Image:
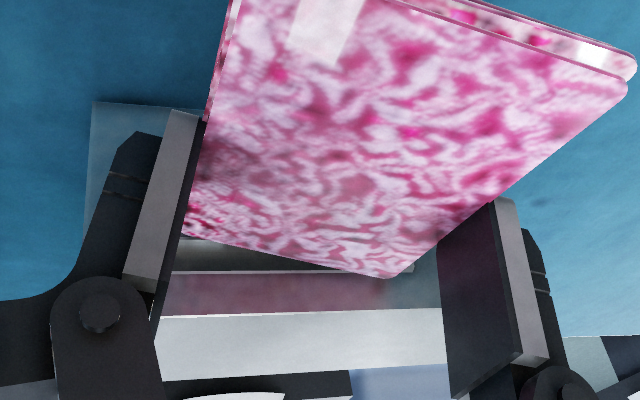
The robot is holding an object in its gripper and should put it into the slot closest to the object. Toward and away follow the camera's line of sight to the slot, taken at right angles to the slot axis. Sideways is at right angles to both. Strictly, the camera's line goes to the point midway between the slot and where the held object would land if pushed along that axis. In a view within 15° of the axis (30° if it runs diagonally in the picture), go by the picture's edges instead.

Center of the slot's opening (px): [284, 255]
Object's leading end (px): [289, 247]
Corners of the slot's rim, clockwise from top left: [160, 239], [388, 241], [395, 269], [161, 271]
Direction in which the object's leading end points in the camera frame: [-0.30, 0.44, 0.85]
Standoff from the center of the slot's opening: 1.7 mm
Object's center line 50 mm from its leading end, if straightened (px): [352, 120]
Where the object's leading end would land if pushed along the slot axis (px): [288, 251]
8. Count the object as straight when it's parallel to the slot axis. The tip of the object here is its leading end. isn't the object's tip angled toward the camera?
no
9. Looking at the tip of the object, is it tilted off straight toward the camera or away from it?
Away
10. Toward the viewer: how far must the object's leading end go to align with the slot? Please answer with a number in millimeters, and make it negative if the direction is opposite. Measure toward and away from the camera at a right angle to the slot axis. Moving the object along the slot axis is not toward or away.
1.7
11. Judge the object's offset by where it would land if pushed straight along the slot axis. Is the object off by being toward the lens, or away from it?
Away from the lens, 1.7 mm.
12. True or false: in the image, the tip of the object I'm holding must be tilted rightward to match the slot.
True
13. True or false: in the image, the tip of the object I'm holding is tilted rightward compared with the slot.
False
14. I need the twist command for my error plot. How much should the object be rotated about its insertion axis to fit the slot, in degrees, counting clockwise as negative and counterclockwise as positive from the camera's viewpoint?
13°
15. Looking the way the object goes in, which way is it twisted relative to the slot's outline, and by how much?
Clockwise, 13°
